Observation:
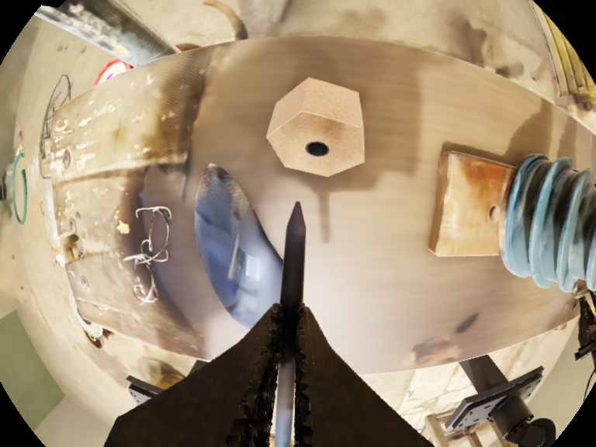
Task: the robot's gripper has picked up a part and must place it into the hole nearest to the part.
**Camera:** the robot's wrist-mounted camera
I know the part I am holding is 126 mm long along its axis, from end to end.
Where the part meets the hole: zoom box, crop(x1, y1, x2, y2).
crop(210, 110, 370, 270)
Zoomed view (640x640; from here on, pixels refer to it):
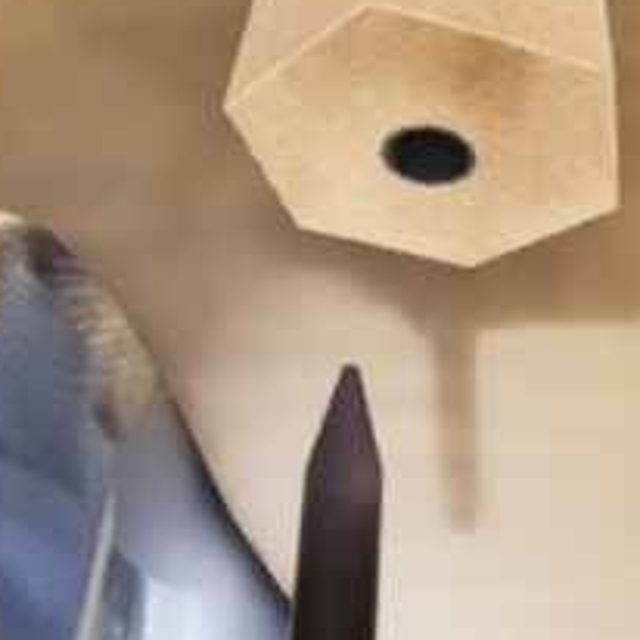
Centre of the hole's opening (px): x=428, y=156
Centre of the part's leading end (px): x=350, y=367
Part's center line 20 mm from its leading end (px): x=339, y=535
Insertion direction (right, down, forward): [0.13, -0.93, 0.35]
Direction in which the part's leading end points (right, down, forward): [0.06, -0.95, 0.30]
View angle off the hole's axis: 51°
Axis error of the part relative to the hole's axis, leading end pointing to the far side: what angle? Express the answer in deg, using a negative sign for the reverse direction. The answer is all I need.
-3
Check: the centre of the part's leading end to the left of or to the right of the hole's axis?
Left
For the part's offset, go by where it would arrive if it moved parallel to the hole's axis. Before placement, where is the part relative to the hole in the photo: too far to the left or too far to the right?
It's too far to the left.
